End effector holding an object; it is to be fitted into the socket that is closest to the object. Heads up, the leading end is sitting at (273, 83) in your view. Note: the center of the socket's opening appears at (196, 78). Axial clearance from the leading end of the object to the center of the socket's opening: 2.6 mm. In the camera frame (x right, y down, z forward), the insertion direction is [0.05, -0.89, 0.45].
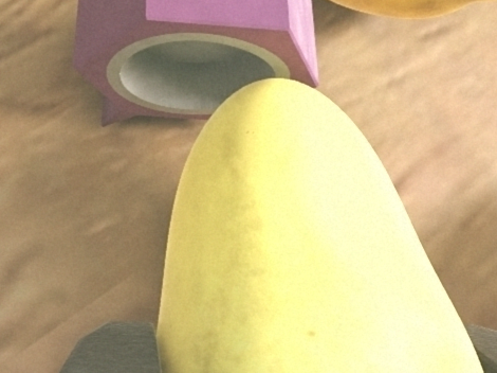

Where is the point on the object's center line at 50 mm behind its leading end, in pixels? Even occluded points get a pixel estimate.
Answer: (290, 317)
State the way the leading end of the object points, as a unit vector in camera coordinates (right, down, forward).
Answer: [0.03, -0.91, 0.41]
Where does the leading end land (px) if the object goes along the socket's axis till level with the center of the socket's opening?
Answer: (272, 72)
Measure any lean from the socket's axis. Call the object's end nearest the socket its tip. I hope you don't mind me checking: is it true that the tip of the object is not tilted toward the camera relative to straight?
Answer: No
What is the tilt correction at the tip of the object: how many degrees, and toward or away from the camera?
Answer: 3° away from the camera
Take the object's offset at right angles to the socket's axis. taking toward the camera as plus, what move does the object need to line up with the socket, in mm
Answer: -1.8 mm
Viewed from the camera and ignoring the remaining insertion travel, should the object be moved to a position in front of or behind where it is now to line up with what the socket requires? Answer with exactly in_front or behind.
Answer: behind
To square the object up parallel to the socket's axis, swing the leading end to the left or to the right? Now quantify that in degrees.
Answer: Right, 1°
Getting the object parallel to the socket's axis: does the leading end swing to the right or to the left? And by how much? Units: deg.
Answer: Right, 1°
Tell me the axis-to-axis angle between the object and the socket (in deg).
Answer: 3°
